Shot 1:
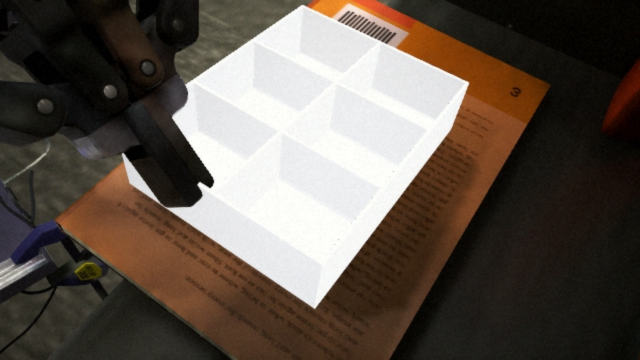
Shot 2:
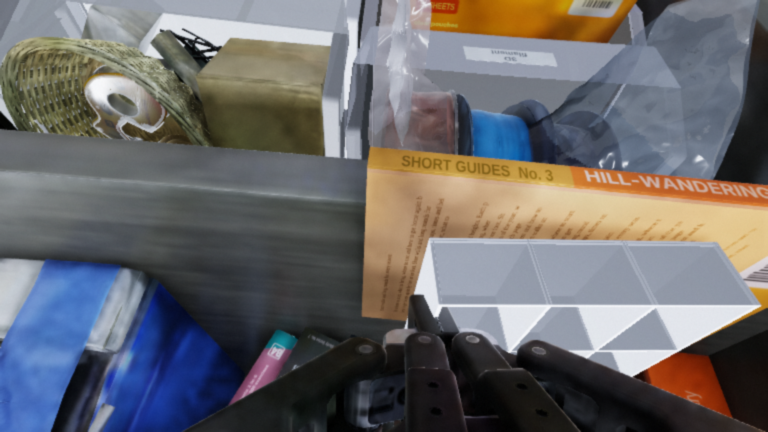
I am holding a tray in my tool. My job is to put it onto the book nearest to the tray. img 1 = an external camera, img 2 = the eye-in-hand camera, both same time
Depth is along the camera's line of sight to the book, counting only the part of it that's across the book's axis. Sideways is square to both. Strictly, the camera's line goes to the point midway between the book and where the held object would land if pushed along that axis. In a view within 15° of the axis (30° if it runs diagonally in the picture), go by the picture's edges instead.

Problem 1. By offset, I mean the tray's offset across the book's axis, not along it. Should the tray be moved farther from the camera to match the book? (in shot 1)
Yes
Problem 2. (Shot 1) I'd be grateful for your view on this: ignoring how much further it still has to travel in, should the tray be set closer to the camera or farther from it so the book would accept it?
farther
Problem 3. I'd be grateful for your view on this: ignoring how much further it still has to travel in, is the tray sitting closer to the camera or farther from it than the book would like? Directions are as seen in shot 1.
closer
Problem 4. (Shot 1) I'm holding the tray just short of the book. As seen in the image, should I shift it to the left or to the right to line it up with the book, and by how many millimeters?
To the right, 14.3 mm
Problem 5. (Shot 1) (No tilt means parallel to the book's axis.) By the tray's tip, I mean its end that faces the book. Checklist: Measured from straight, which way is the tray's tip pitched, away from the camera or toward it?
The tip is pitched 6° toward the camera.
